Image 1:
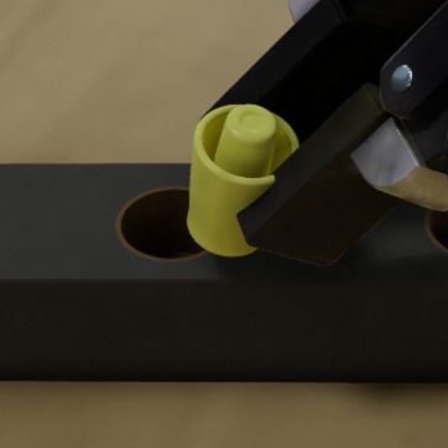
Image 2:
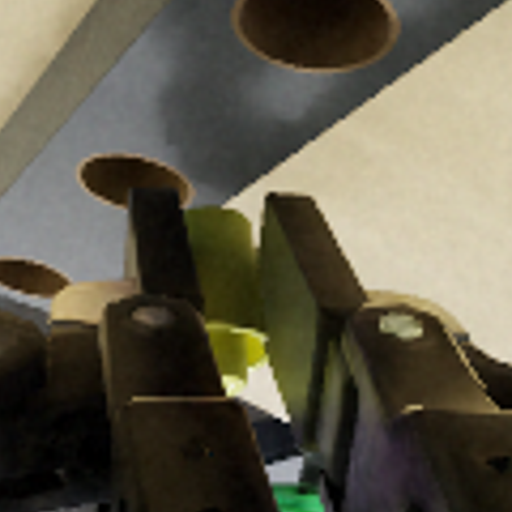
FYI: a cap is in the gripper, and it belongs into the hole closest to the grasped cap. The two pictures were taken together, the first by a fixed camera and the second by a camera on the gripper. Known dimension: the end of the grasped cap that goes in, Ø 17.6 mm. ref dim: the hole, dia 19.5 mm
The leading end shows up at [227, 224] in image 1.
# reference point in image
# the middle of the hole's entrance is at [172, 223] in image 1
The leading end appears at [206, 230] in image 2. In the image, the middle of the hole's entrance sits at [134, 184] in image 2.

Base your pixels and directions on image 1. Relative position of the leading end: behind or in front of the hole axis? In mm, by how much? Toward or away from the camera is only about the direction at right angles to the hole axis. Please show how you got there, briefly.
Image 1: leading end at [227, 224], hole at [172, 223]
Image 2: leading end at [206, 230], hole at [134, 184]
Let g be the gap along the axis, d the offset away from image 1's camera, and s the offset to the right in image 1
s ≈ 10.0 mm
In image 1 it looks -0.8 mm out along the axis: 0.75 g + 0.66 d - 0.01 s = -0.8
In image 2 it looks 13.4 mm across the axis (right is positive): -0.97 d + 0.25 s = 13.4
Solving: g = 9.0 mm, d = -11.2 mm
=> In front, 11.2 mm
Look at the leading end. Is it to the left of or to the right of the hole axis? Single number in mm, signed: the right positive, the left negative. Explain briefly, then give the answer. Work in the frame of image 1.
Leading end at [227, 224], hole at [172, 223]
Gap along the axis ≈ 8.9 mm
Pushed straight in, it lands at [228, 261]
Its miss has a component of 54.2 px to the right
Scale that way ≈ 5.41 px/mm
Offset = 54.2 / 5.41 = 10.0 mm
=> 10.0
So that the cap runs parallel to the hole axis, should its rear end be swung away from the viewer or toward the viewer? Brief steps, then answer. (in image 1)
Leading end at [227, 224]
20 mm back along its center line: [245, 152]
If it were straight, that would be at [224, 138]
The difference has a component of 12.1 px toward the viewer
At about 3.63 px/mm, that's 12.1 / 3.63 = 3.3 mm
Its rear end leans asin(3.3 / 20) = 9° that way, so its leading end points away from the viewer
=> Away
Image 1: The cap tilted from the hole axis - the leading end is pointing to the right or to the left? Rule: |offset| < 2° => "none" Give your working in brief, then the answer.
Leading end at [227, 224]
20 mm back along its center line: [245, 152]
If it were straight, that would be at [224, 138]
The difference has a component of 19.7 px to the right
At about 5.73 px/mm, that's 19.7 / 5.73 = 3.4 mm
Its rear end leans asin(3.4 / 20) = 10° that way, so its leading end points to the left
=> Left
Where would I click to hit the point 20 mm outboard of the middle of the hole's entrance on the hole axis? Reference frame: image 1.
[168, 140]
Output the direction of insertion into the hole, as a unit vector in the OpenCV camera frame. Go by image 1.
[0.04, 0.78, 0.62]
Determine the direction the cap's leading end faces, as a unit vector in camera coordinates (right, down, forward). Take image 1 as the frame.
[-0.13, 0.66, 0.73]
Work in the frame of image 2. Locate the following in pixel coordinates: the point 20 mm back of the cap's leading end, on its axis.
[214, 339]
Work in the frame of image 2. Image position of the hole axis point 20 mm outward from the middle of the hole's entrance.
[110, 287]
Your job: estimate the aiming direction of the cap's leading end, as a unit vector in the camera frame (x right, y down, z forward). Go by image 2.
[0.03, -0.82, 0.57]
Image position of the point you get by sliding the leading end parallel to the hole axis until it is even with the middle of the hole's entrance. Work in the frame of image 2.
[215, 183]
